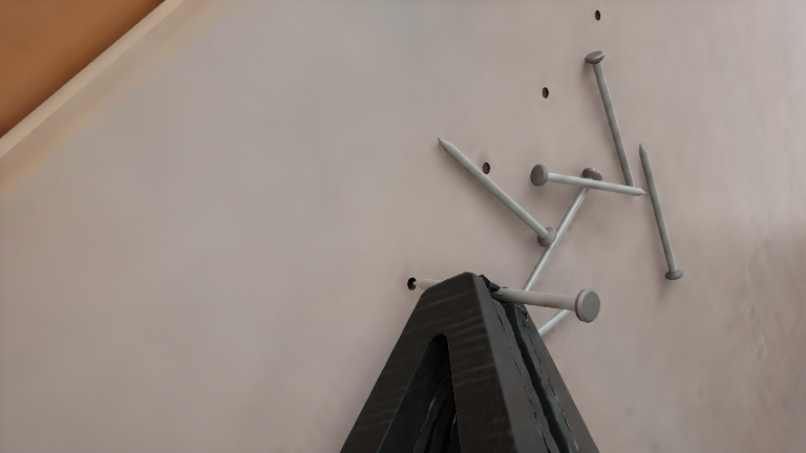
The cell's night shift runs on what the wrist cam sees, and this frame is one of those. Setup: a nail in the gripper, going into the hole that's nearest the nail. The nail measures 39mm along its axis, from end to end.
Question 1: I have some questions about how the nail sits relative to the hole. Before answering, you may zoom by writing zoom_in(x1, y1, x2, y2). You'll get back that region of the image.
zoom_in(290, 110, 570, 390)
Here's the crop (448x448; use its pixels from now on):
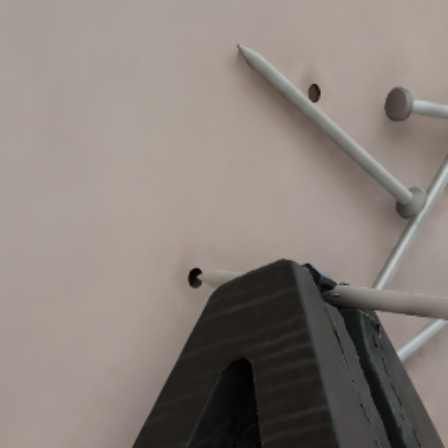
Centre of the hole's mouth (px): (195, 278)
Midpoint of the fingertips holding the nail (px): (288, 304)
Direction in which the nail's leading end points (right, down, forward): [-0.62, -0.02, 0.79]
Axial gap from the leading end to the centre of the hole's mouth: 7.1 mm
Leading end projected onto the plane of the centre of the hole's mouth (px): (155, 271)

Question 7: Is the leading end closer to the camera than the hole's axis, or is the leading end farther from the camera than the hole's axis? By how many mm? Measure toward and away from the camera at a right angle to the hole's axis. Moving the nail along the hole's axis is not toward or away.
6.4 mm closer

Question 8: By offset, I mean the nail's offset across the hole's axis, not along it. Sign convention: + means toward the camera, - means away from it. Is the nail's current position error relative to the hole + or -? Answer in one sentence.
The error is +.

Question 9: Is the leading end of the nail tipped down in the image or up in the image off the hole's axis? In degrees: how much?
0 degrees

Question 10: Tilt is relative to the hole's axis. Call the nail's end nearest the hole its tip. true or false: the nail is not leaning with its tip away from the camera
false
